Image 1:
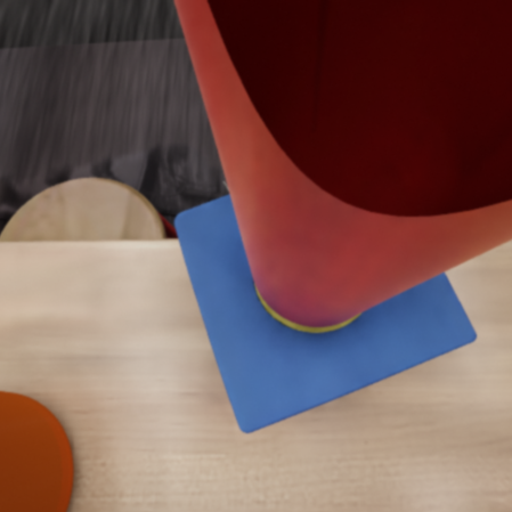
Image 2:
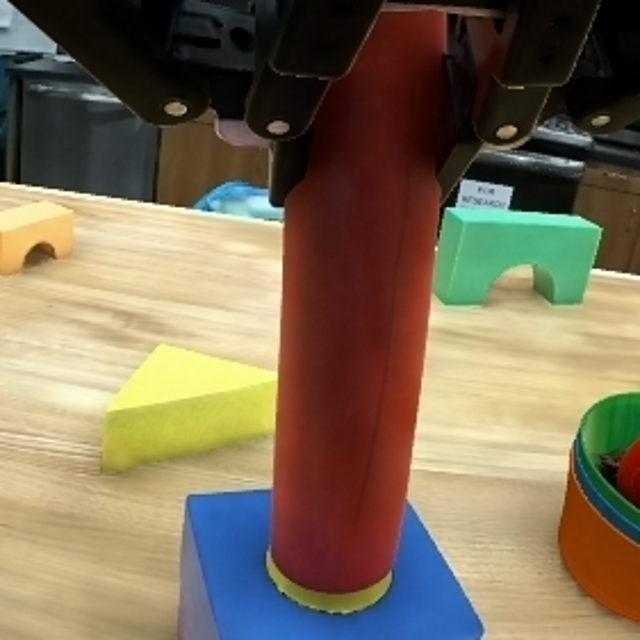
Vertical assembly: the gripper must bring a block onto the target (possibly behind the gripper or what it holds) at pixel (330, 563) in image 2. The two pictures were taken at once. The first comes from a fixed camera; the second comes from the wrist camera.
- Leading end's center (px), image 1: [315, 265]
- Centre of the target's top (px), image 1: [313, 273]
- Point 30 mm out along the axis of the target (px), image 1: [319, 213]
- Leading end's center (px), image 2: [332, 551]
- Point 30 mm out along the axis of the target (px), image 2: [350, 491]
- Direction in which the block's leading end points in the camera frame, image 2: [-0.01, 0.97, 0.26]
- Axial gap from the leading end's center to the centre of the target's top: 5.5 mm
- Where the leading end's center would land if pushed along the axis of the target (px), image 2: [329, 564]
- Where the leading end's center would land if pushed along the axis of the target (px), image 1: [314, 272]

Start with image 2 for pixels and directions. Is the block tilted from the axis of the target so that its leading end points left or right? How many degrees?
6° right

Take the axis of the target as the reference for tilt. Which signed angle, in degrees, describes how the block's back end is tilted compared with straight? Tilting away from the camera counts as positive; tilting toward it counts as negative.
+2°

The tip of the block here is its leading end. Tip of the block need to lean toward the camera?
No
